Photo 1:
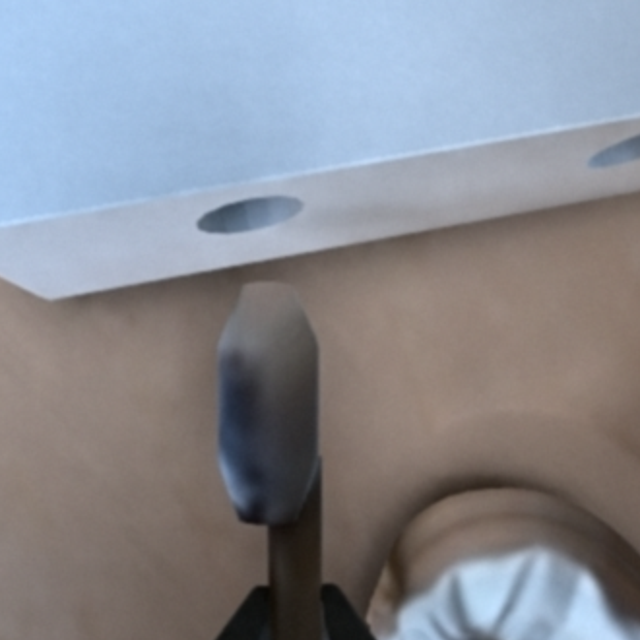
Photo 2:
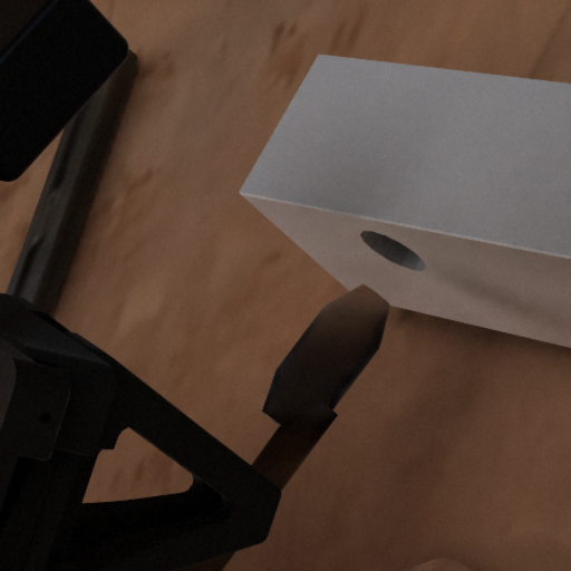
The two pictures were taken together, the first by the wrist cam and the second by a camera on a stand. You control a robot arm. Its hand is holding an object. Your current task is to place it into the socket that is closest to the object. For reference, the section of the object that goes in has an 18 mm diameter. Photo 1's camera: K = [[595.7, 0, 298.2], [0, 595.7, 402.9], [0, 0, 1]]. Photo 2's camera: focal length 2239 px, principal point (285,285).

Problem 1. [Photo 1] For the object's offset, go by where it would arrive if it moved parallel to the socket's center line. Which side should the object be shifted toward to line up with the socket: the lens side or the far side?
the lens side
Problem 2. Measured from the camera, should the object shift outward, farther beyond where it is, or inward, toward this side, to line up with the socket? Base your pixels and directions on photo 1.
Inward
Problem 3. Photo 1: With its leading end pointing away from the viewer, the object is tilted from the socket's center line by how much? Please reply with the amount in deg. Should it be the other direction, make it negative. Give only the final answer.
1
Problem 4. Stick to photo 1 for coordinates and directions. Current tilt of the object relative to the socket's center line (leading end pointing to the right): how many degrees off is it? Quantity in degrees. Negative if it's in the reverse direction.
11
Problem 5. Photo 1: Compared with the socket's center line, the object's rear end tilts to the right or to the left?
left
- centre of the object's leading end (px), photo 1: (268,286)
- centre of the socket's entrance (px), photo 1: (250,216)
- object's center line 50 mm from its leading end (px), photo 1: (271,567)
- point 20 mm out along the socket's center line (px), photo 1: (274,329)
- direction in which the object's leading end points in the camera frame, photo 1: [-0.01, -1.00, -0.02]
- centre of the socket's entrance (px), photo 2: (393,250)
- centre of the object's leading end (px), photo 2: (376,294)
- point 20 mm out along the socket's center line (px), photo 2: (356,317)
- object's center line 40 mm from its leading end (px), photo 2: (282,421)
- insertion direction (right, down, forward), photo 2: [0.48, -0.84, 0.24]
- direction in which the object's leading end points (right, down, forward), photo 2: [0.59, -0.80, 0.09]
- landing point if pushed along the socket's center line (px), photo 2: (398,254)
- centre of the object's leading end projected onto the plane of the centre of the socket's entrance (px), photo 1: (254,218)
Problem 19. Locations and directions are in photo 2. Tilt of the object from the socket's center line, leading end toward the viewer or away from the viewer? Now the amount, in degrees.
toward, 8°
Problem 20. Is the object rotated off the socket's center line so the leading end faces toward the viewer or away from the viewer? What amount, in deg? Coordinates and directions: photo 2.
toward, 8°
